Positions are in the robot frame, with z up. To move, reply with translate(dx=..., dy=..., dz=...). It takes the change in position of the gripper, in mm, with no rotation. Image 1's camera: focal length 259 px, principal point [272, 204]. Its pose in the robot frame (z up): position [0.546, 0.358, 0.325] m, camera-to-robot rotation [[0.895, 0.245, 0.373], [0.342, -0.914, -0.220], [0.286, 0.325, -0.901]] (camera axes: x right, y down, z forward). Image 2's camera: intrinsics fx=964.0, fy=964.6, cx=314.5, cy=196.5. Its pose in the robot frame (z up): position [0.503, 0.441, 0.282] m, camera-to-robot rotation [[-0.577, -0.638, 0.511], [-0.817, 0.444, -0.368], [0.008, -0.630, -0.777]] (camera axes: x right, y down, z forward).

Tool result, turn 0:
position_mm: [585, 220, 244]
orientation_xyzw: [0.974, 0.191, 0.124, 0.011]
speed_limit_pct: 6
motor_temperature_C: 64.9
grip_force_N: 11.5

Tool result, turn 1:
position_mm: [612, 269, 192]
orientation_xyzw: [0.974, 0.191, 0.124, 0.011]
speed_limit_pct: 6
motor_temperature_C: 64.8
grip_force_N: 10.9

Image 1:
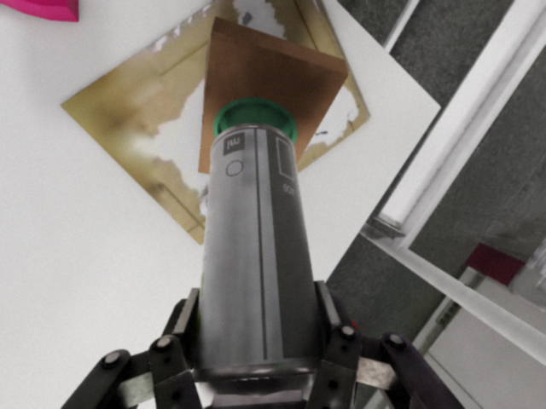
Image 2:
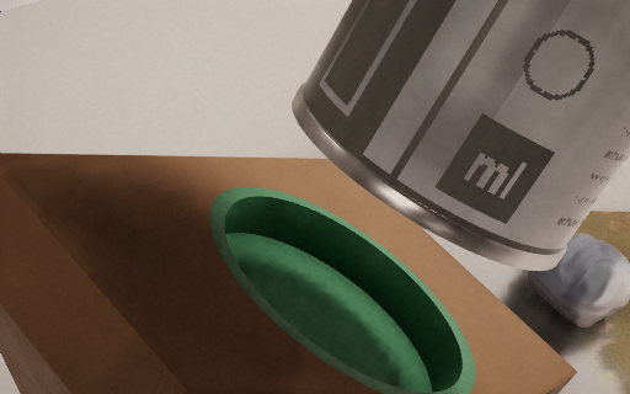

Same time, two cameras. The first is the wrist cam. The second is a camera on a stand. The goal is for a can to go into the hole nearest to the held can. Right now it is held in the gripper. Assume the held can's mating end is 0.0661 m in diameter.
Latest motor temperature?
64.8 C
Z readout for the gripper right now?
192
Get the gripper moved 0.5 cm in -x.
translate(dx=-5, dy=0, dz=0)
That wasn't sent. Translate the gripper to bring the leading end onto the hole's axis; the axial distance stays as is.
translate(dx=4, dy=-7, dz=-6)
